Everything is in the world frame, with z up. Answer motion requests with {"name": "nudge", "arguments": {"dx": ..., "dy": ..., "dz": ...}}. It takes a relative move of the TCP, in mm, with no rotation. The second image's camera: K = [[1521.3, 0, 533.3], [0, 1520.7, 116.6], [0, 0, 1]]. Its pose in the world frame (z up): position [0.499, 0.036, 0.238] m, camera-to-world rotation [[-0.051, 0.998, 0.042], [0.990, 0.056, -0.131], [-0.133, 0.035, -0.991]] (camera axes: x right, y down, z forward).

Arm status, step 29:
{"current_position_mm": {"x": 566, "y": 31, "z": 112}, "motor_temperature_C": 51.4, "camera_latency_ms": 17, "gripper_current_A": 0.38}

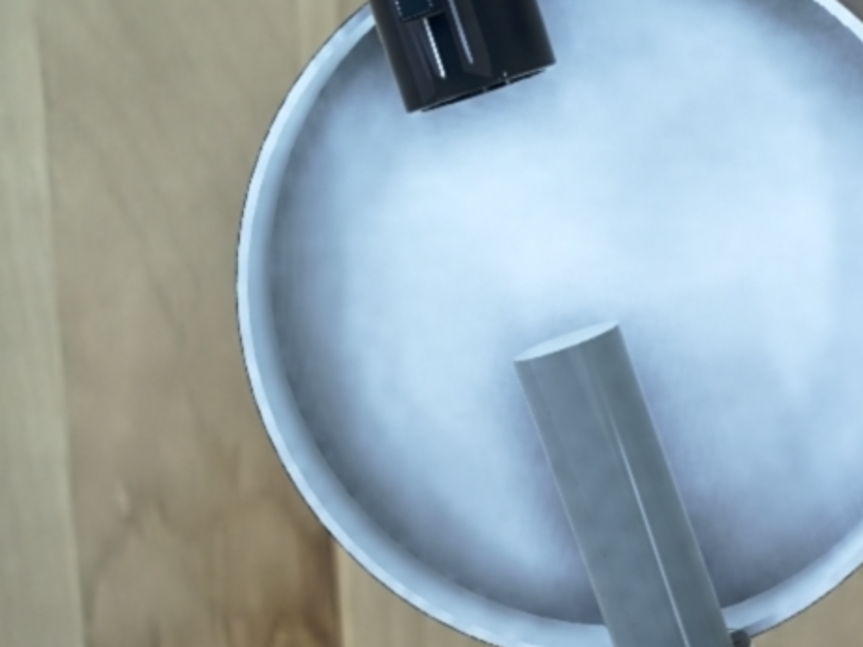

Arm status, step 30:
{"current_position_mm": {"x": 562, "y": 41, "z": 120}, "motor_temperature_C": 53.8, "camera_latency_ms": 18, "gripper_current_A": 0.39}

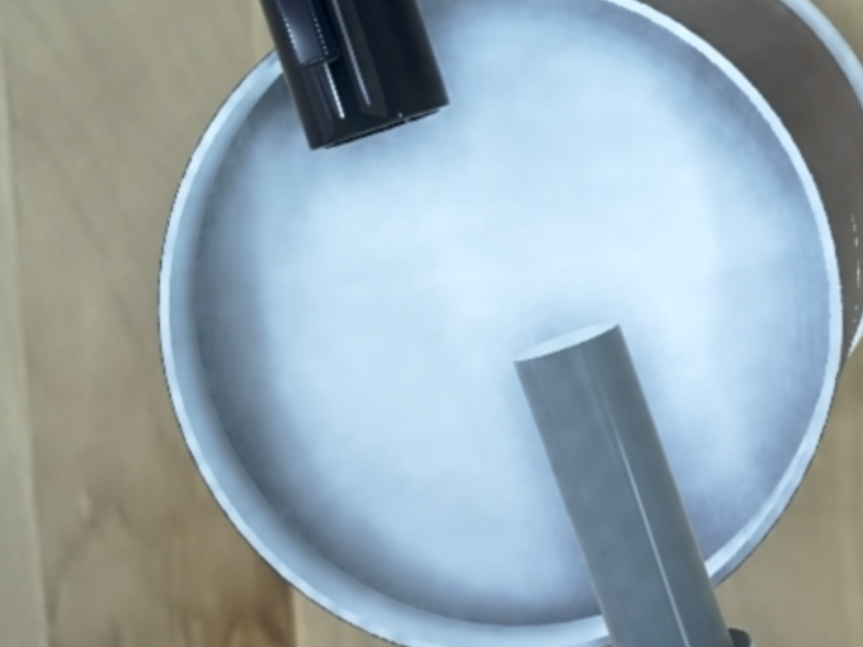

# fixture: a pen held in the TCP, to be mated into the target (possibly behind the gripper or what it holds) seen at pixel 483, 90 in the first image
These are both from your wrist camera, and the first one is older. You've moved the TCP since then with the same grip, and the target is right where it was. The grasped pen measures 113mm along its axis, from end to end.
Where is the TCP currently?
{"x": 562, "y": 41, "z": 120}
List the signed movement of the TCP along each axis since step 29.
{"x": -4, "y": 10, "z": 8}
